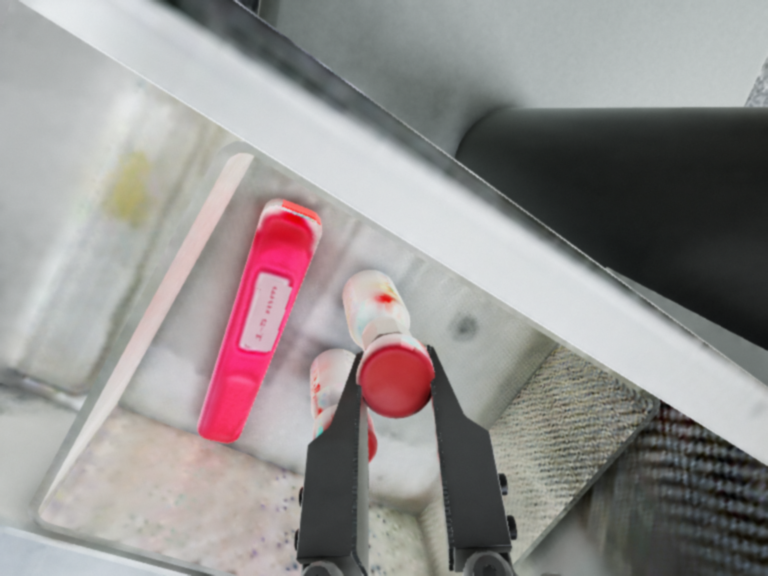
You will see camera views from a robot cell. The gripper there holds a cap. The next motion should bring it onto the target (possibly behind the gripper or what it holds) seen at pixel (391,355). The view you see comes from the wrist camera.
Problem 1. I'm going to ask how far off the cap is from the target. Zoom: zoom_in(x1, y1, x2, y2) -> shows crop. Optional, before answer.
zoom_in(340, 300, 460, 420)
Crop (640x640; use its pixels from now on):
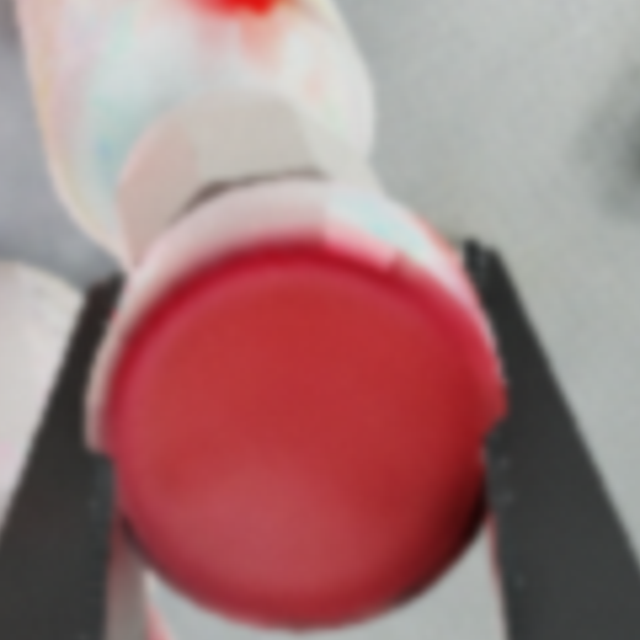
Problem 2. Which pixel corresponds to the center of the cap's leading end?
(302, 366)
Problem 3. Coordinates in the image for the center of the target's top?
(272, 294)
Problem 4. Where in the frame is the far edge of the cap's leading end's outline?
(358, 547)
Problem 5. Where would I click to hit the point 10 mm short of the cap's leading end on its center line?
(297, 420)
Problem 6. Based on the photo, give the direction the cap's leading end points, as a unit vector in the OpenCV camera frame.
[0.05, -0.12, 0.99]
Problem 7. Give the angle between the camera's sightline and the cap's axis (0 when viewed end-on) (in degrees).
17°
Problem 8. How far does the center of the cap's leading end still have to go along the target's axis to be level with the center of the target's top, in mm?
8.1 mm
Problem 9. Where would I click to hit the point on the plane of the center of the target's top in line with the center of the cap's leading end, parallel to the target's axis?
(277, 297)
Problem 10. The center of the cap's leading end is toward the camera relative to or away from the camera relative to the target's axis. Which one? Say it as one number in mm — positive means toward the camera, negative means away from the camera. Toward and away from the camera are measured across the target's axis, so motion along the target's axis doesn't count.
-0.3
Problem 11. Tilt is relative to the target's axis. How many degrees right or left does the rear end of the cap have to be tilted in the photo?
7° right.
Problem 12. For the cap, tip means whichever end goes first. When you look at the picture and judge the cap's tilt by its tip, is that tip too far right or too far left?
The tip is too far right.
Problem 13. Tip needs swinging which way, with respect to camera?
Toward the camera.
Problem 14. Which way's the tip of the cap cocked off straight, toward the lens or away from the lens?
Away
